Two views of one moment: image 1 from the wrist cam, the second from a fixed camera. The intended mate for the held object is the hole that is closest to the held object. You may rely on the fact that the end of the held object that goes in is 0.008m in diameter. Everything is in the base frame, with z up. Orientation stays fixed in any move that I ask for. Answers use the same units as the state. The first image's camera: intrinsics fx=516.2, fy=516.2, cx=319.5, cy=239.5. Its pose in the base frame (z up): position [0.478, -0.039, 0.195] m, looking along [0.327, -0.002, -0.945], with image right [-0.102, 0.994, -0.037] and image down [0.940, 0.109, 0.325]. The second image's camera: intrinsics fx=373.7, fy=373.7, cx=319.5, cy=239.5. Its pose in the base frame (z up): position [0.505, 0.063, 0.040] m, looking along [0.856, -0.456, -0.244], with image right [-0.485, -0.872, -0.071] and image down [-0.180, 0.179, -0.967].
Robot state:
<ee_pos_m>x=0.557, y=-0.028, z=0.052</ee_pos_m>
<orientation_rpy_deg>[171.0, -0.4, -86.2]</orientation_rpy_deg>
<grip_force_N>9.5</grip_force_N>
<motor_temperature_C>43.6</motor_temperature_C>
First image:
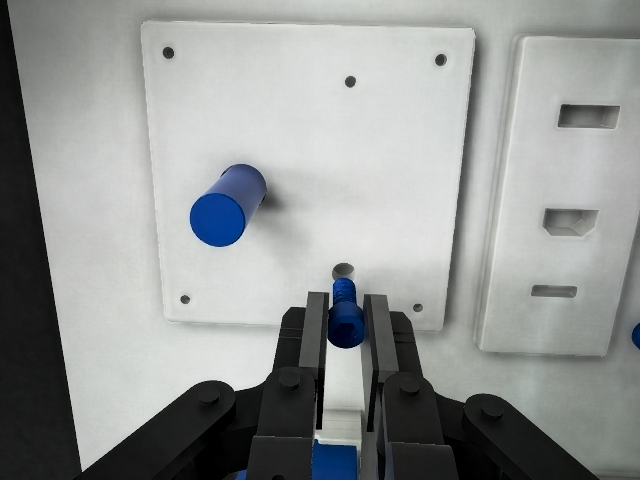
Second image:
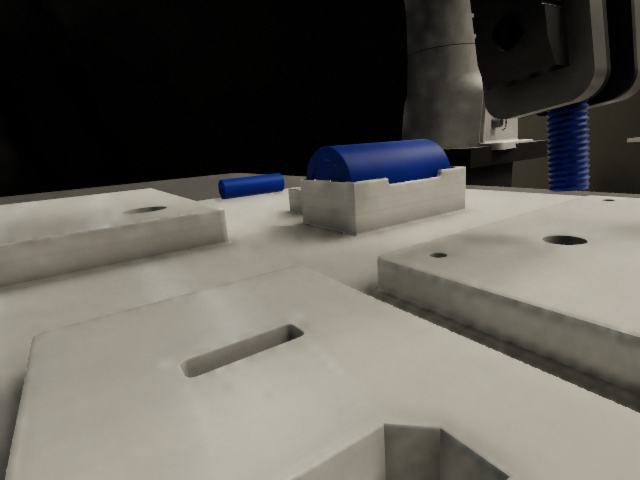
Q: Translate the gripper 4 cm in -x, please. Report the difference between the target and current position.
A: x=-0.040, y=0.000, z=0.000
